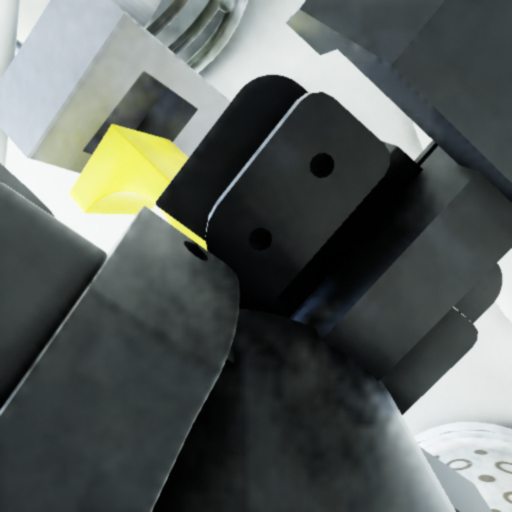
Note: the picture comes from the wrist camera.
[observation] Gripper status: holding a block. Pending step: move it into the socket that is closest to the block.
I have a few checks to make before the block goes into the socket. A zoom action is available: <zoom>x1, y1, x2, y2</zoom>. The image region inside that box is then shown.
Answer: <zoom>0, 10, 280, 290</zoom>
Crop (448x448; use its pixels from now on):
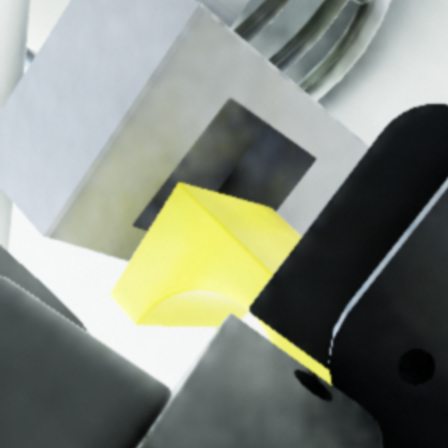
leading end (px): x=194, y=248
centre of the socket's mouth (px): x=232, y=189
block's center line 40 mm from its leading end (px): x=310, y=366
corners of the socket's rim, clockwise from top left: x=225, y=93, x=317, y=158, x=237, y=264, x=132, y=226
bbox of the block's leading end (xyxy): [107, 179, 272, 302]
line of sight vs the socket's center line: 52 degrees
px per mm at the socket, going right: 4.4
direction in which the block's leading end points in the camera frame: [-0.68, -0.67, 0.29]
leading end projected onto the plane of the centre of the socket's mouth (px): x=181, y=234
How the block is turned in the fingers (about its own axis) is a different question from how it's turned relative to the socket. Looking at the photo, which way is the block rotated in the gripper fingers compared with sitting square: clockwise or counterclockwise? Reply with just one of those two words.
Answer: counterclockwise
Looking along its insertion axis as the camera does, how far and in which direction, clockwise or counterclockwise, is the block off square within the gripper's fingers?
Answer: It's 7° counterclockwise off square in the fingers.
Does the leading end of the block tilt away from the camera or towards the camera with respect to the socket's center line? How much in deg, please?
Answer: towards, 1 degree
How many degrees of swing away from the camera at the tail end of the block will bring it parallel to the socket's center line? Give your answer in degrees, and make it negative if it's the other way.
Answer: -1
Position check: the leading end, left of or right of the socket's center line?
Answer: left
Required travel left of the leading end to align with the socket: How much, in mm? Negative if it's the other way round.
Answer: -15.3
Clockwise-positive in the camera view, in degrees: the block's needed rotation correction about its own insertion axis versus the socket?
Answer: 7°
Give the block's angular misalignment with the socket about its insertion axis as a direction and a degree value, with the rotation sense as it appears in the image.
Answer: anticlockwise 7 deg
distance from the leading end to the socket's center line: 15.3 mm
